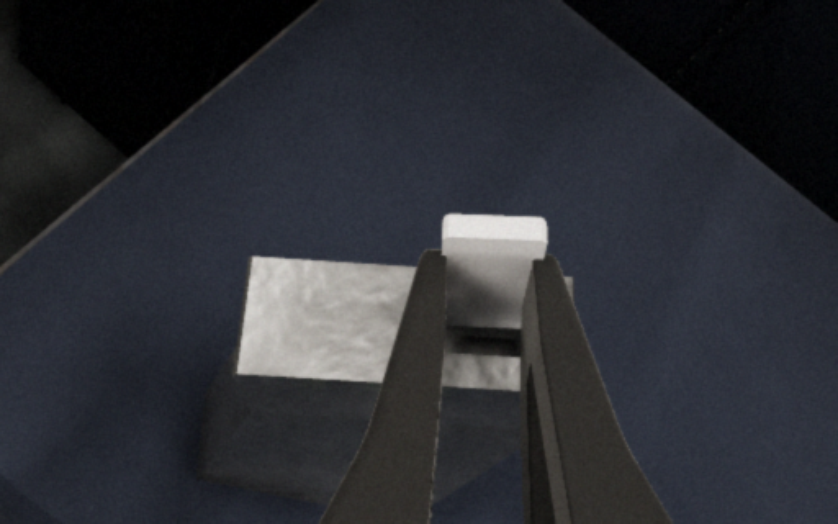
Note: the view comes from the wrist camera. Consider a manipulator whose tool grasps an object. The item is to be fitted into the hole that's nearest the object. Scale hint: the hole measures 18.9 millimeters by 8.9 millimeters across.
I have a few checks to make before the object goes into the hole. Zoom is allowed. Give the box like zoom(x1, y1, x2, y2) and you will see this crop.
zoom(360, 210, 570, 420)
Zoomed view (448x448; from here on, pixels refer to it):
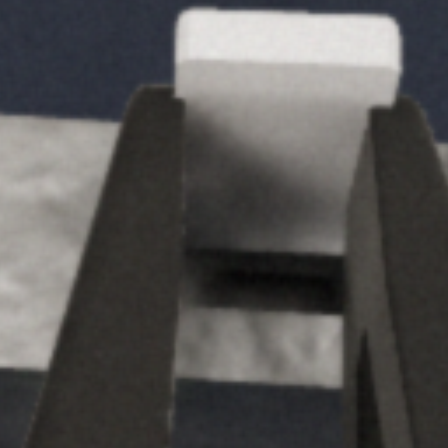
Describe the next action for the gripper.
Swing the object's back end 4.8° right and 4.0° toward the camera, pivoting on its leading end. Shift the object 0.0017 m toward the camera. Then slide it straight in.
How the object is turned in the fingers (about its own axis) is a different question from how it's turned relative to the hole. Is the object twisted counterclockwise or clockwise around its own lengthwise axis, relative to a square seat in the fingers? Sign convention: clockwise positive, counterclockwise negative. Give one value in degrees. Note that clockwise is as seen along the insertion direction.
0.6
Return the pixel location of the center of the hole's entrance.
(247, 254)
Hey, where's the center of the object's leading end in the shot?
(262, 226)
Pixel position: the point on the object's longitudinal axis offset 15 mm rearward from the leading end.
(275, 133)
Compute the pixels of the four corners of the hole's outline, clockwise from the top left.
(126, 192), (370, 207), (370, 317), (120, 302)
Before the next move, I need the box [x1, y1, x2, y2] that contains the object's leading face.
[169, 199, 356, 254]
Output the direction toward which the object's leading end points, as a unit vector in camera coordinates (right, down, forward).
[0.00, 0.48, 0.88]
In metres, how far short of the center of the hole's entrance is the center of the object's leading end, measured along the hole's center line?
0.0021 m
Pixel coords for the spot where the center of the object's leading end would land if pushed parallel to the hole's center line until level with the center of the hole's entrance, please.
(259, 236)
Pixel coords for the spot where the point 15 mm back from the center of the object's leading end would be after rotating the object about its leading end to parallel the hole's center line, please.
(288, 151)
